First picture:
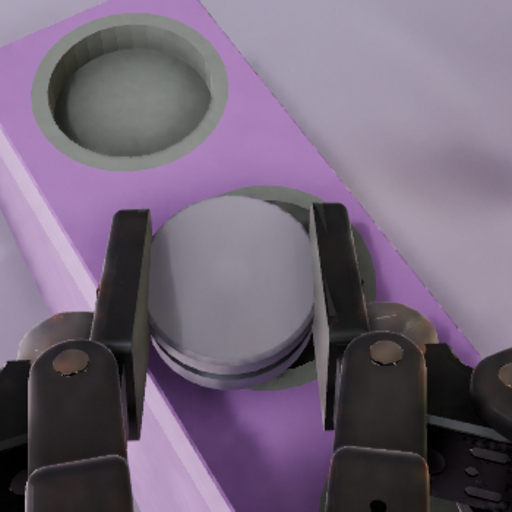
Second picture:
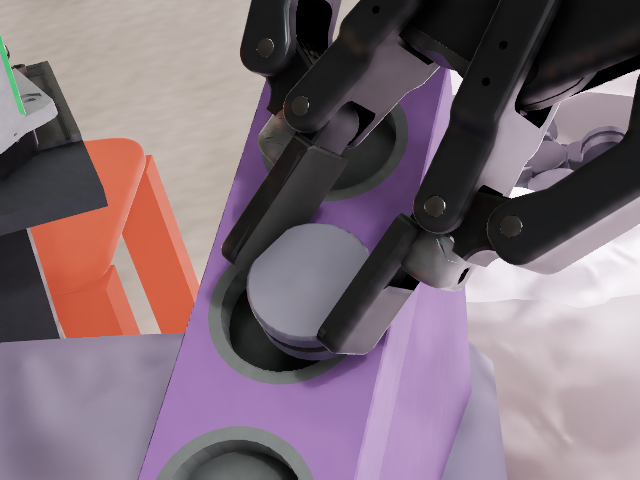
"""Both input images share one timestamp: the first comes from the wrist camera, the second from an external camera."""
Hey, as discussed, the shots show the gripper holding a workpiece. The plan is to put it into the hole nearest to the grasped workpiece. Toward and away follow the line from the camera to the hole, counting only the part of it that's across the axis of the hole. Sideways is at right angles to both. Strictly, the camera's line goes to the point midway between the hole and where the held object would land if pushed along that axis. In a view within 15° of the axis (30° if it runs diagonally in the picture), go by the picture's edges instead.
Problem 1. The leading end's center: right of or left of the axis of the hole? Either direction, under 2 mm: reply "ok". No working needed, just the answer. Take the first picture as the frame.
left
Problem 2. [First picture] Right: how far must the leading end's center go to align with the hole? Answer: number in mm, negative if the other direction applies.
6.9
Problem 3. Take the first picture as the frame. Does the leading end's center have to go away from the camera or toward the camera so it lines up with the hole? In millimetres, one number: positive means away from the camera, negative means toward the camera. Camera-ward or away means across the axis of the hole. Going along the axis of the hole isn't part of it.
6.8
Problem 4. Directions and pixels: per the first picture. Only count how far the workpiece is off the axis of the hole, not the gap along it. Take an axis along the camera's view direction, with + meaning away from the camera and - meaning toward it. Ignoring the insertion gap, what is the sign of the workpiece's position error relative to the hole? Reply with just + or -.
-
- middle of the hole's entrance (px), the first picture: [267, 281]
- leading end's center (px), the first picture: [231, 307]
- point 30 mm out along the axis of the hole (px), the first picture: [273, 212]
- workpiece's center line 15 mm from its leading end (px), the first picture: [231, 275]
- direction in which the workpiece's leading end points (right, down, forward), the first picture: [-0.07, 0.58, 0.81]
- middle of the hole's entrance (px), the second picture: [286, 307]
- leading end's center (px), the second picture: [320, 304]
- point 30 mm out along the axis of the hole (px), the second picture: [263, 256]
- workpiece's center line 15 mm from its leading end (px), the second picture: [310, 280]
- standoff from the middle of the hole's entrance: 2.0 mm
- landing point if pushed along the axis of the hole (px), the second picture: [321, 307]
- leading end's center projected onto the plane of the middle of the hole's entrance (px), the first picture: [231, 311]
